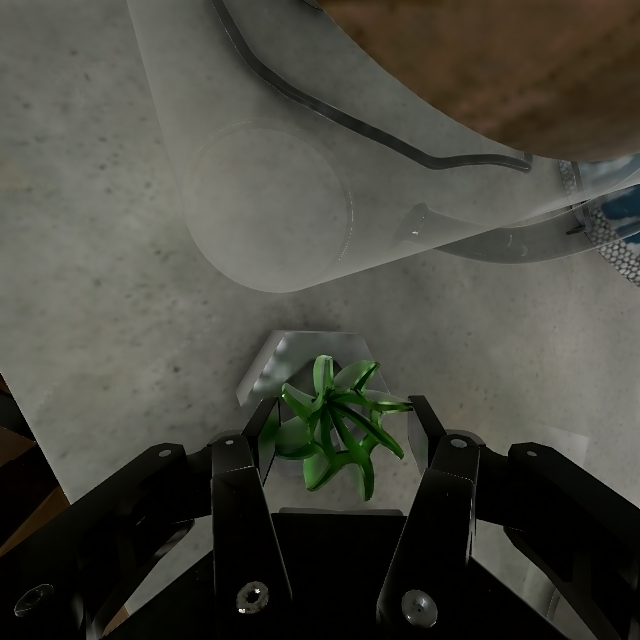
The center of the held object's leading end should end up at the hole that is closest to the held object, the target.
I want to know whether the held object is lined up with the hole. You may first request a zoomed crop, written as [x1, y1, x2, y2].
[240, 310, 410, 480]
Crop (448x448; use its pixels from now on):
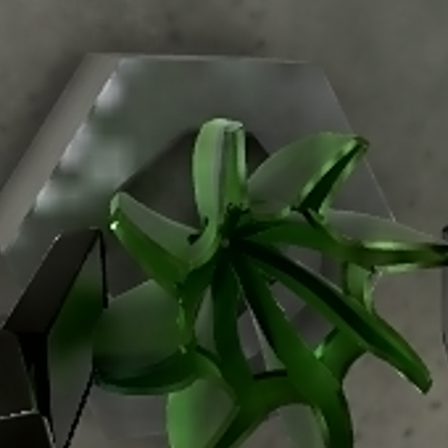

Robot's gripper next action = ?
Tilt the held object's rear end 10° right and 2° down in the image, pivoting on its leading end. Shift the held object 1.1 mm down in the image. Then guide it straight in.

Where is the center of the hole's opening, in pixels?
(219, 244)

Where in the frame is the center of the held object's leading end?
(225, 242)

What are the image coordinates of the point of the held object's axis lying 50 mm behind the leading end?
(283, 313)

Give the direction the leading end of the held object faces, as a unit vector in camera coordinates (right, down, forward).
[-0.16, 0.04, 0.99]

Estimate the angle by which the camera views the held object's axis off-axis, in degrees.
16°

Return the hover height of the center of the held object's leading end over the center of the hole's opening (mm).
3.1 mm

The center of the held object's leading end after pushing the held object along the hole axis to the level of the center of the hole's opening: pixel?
(220, 239)

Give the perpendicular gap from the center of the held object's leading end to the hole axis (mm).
1.1 mm
